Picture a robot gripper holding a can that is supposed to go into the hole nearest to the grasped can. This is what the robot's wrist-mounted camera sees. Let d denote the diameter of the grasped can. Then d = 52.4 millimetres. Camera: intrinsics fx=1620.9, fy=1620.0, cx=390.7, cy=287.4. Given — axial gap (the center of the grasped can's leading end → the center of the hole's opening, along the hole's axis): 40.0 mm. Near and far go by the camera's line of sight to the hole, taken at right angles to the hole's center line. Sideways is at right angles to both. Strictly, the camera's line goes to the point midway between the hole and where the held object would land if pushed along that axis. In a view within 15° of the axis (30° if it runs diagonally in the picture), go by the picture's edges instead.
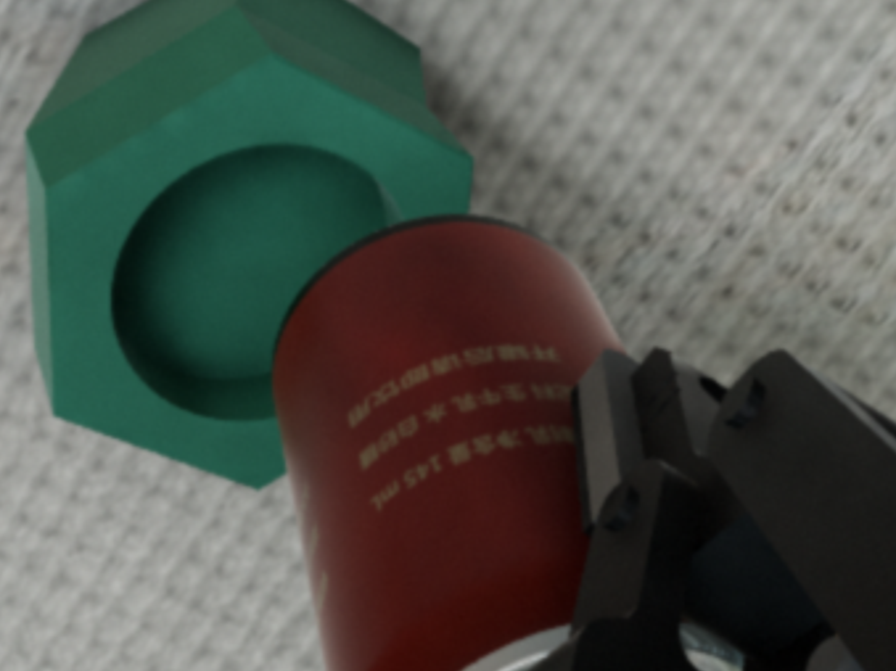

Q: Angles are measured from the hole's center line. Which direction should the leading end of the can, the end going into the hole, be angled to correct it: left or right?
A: left
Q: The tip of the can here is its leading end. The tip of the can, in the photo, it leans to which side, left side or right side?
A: right
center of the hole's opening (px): x=266, y=288
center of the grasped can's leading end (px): x=437, y=359
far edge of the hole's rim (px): x=335, y=393
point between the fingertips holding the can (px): x=522, y=582
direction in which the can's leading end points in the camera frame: [-0.17, -0.52, 0.84]
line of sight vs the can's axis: 36°
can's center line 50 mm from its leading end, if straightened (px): x=569, y=547
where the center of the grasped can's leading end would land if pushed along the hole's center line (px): x=360, y=248
